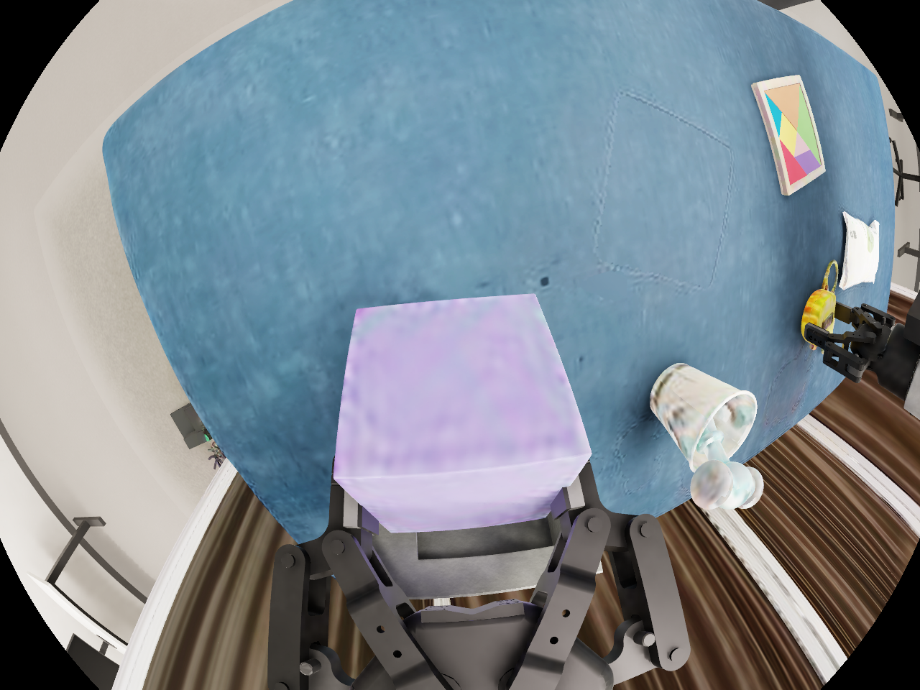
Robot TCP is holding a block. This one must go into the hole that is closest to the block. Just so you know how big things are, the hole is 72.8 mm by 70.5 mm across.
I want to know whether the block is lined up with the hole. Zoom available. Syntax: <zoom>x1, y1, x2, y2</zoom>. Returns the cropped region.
<zoom>310, 340, 630, 660</zoom>
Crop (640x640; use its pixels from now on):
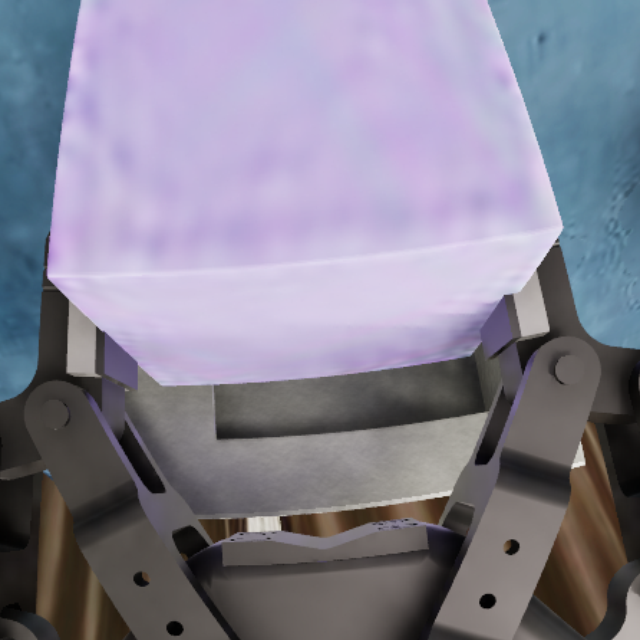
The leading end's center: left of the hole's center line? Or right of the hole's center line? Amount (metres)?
left, 0.016 m
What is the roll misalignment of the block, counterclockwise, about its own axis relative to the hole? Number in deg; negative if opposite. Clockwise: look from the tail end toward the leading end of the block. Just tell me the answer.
-0.3
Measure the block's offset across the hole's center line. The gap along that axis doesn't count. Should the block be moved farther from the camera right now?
No
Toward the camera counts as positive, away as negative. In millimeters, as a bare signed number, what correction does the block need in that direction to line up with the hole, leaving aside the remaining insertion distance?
5
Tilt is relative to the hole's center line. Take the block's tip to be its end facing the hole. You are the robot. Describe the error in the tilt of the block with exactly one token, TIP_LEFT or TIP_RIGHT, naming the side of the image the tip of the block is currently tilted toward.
TIP_RIGHT
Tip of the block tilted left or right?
Right
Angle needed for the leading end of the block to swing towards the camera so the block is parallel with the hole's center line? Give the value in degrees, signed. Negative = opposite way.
+2.7
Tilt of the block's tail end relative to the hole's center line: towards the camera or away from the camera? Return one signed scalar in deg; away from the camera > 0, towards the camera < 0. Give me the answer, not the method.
-2.7
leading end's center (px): (303, 242)
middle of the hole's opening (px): (352, 295)
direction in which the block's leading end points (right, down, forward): [0.05, 0.67, 0.74]
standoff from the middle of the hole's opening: 0.012 m
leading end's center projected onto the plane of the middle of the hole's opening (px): (299, 260)
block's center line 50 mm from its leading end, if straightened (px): (327, 135)
